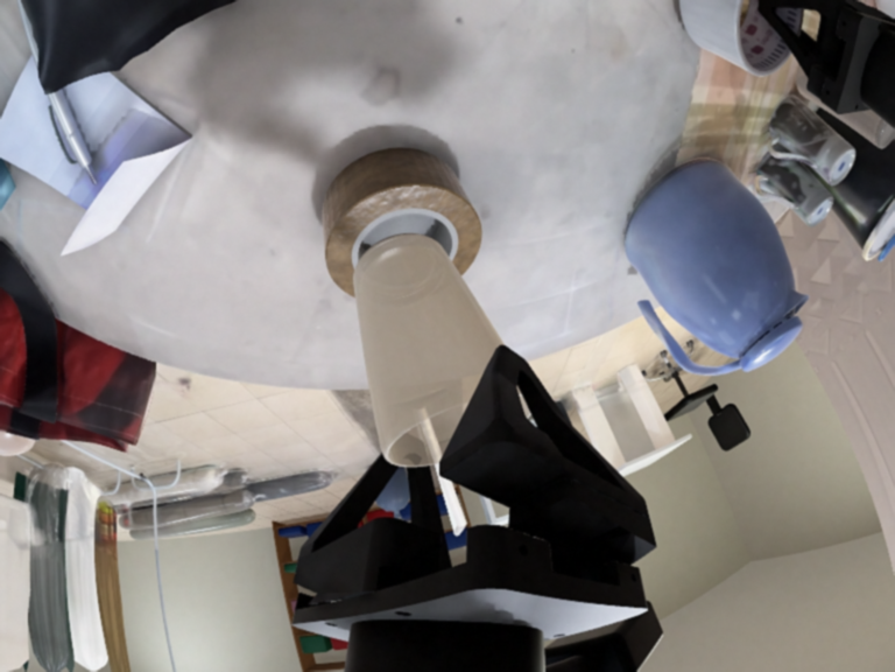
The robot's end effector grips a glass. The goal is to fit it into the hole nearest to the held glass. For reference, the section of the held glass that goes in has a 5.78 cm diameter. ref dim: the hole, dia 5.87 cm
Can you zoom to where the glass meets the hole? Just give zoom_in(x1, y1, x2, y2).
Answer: zoom_in(230, 100, 550, 420)
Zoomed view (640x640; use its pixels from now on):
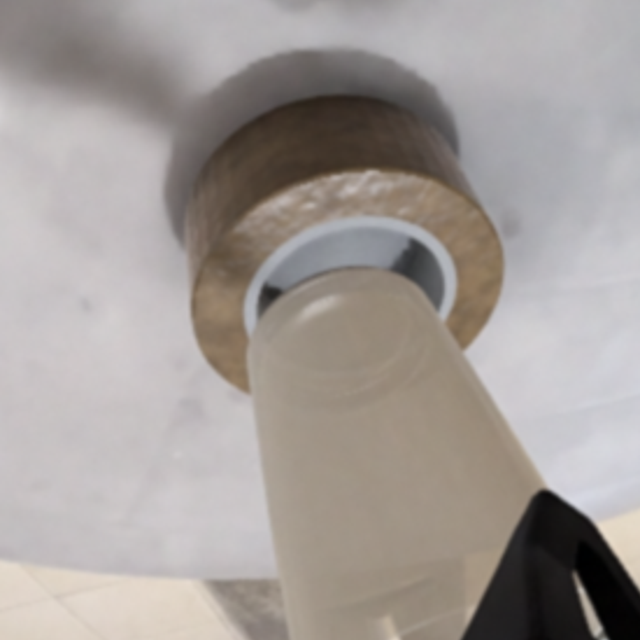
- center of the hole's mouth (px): [352, 304]
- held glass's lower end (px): [339, 337]
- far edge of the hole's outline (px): [368, 365]
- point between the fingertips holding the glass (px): [452, 599]
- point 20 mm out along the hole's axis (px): [365, 350]
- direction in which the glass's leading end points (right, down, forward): [-0.33, -0.78, 0.53]
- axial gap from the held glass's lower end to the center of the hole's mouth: 20.7 mm
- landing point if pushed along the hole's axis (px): [326, 289]
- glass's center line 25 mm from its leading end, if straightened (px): [358, 404]
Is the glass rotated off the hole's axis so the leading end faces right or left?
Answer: left
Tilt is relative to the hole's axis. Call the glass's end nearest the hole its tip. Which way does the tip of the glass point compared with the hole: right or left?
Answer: Left
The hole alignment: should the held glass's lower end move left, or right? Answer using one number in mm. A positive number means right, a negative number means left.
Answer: 6.1
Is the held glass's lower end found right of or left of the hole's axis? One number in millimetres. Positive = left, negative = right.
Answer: 6.1
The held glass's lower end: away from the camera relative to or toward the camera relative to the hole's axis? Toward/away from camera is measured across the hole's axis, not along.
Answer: toward
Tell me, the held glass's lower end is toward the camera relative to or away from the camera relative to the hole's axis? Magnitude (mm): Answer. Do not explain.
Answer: 9.1 mm toward
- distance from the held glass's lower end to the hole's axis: 10.9 mm
